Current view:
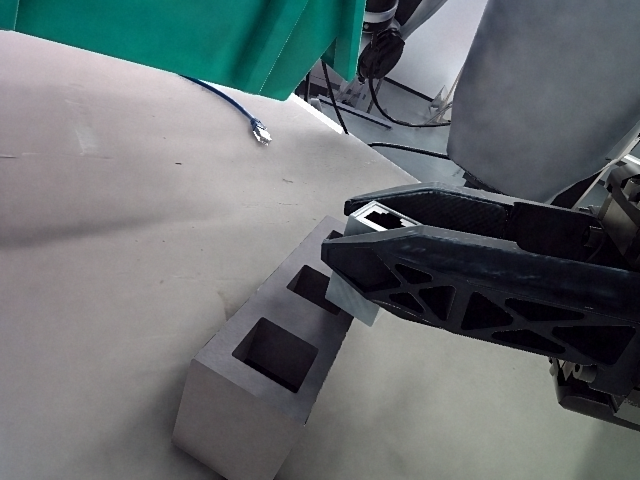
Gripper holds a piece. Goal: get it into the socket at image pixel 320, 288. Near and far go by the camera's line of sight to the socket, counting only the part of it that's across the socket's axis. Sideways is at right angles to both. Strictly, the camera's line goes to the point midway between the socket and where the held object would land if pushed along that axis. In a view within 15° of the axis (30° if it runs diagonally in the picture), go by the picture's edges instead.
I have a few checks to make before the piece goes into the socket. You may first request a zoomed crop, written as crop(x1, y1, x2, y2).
crop(220, 180, 440, 400)
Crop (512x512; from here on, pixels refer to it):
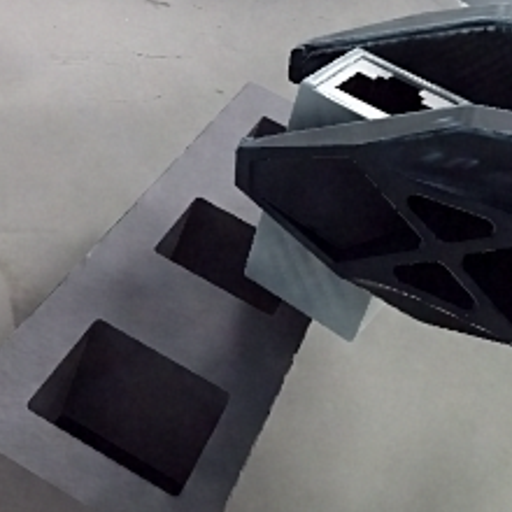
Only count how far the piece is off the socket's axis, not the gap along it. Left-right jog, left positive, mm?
14.5 mm
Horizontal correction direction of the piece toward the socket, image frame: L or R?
L
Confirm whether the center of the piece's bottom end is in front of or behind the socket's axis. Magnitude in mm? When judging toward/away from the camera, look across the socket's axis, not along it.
in front, 1.6 mm
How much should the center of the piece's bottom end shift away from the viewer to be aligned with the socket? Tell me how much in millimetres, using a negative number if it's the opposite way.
1.6
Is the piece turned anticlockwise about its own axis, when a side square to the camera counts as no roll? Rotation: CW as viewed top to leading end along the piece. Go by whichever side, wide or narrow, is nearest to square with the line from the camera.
no
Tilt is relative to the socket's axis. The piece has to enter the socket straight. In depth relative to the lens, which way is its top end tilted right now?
Toward the lens
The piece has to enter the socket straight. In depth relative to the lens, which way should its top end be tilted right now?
Away from the lens
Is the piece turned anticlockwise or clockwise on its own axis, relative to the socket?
clockwise
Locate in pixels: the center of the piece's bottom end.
(321, 282)
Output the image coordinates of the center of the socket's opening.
(232, 252)
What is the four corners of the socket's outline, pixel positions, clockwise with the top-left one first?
(197, 195), (306, 254), (273, 317), (152, 250)
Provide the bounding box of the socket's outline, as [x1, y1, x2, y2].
[152, 195, 306, 317]
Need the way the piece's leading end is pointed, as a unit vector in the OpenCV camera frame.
[-0.21, 0.81, 0.54]
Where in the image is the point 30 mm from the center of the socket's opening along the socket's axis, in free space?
(303, 101)
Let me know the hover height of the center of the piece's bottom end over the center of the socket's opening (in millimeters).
4.0 mm
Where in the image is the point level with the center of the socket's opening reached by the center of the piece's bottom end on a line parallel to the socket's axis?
(311, 300)
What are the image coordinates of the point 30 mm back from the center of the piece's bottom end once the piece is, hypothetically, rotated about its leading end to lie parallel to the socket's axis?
(406, 128)
